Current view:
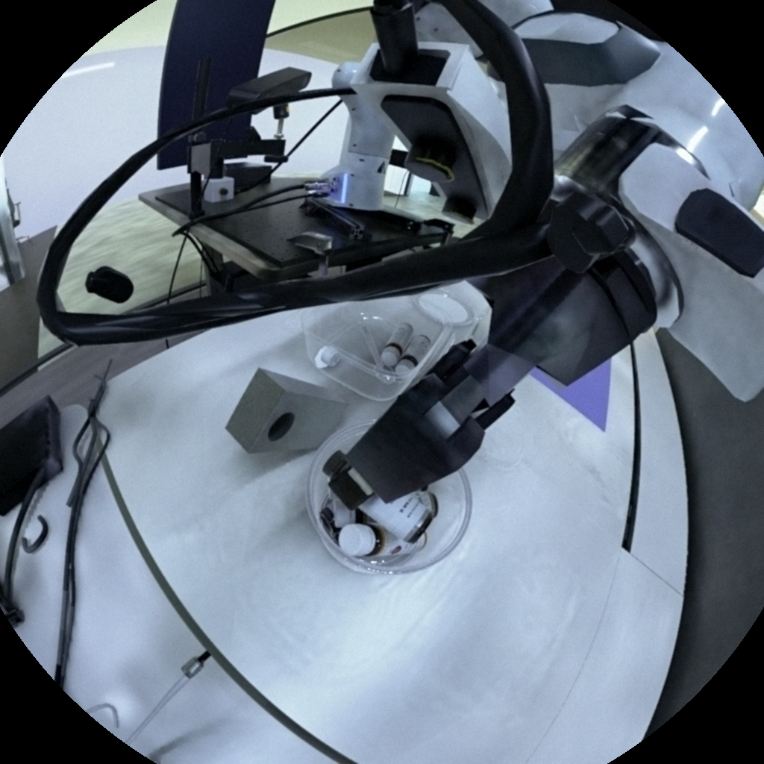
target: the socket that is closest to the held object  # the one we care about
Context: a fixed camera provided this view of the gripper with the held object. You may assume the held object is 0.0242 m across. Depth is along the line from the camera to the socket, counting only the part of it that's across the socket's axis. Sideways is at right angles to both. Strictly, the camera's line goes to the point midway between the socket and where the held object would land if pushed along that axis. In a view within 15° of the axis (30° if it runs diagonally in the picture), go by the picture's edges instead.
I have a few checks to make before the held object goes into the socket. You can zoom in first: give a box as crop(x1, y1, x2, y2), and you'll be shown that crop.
crop(210, 340, 470, 600)
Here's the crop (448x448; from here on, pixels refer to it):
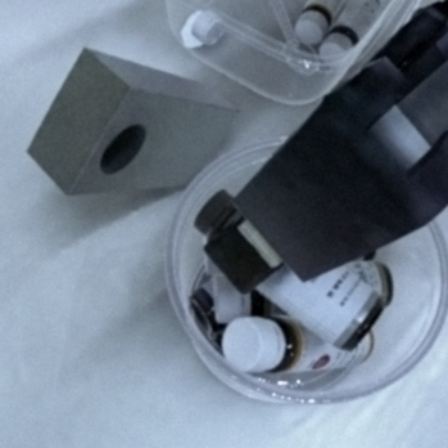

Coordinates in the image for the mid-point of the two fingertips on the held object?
[249, 249]

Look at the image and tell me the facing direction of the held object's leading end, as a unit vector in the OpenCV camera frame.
[-0.79, -0.53, 0.30]

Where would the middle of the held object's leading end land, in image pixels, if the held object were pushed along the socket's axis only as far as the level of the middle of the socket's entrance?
[126, 136]

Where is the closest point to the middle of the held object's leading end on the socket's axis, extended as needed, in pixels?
[205, 221]

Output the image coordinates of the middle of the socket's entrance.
[123, 149]

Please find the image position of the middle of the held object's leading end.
[210, 208]

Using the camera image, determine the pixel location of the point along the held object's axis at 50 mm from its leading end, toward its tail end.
[321, 294]

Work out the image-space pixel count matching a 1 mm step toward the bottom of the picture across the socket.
2.5

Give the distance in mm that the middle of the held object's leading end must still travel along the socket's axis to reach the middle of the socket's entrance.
45 mm

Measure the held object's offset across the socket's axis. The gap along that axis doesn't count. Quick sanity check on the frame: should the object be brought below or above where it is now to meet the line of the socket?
Below

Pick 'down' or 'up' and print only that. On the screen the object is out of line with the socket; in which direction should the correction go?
down

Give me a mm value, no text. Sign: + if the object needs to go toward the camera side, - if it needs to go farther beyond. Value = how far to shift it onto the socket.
-5

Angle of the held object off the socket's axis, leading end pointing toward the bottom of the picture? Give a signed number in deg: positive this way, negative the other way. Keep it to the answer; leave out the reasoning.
0

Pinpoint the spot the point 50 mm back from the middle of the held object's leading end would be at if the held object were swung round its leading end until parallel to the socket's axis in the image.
[321, 295]

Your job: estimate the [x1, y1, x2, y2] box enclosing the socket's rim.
[100, 124, 146, 174]
